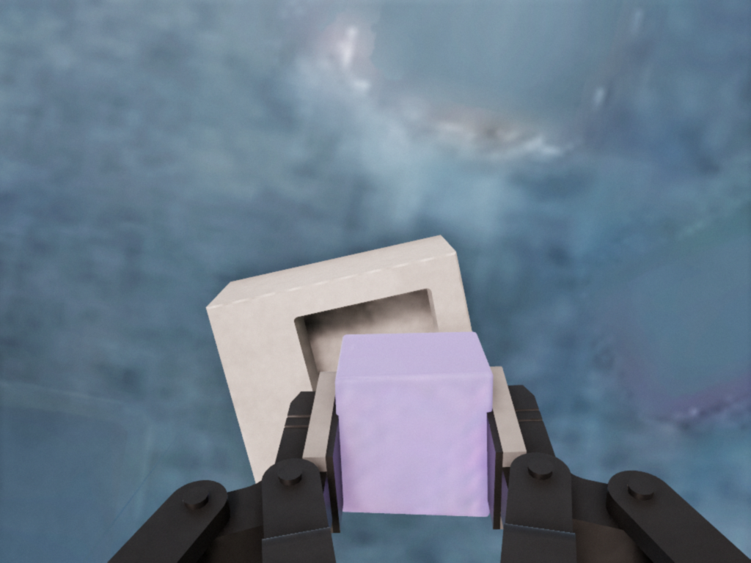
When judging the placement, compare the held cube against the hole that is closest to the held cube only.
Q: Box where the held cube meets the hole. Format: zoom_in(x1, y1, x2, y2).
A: zoom_in(150, 153, 560, 563)
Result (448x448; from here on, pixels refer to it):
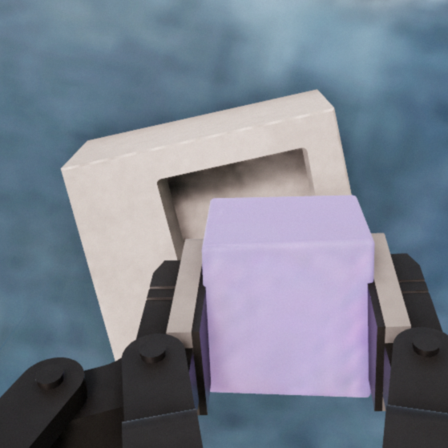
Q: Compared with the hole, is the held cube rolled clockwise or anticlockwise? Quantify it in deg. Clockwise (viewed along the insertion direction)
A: 10 degrees clockwise
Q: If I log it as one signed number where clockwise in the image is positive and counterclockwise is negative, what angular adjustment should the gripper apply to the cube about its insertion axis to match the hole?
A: -10°
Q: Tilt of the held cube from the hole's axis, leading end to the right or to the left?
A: Right
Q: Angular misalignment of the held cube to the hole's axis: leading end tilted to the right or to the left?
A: Right
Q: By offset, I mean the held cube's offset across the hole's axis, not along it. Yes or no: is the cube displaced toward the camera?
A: No
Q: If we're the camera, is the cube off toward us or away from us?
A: away from us
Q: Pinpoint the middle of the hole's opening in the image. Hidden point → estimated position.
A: (247, 232)
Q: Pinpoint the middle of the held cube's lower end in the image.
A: (284, 261)
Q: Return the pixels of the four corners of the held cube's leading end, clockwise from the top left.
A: (210, 197), (356, 193), (356, 322), (216, 325)
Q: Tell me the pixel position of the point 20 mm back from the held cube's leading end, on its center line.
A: (285, 292)
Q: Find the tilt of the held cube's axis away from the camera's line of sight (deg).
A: 21
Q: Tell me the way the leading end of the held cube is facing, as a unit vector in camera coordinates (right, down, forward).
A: [0.04, -0.20, 0.98]
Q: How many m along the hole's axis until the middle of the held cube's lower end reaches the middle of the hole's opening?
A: 0.0173 m
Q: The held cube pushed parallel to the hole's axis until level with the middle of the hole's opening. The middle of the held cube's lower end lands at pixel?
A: (280, 239)
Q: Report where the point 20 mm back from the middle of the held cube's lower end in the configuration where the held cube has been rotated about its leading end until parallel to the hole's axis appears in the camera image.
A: (291, 292)
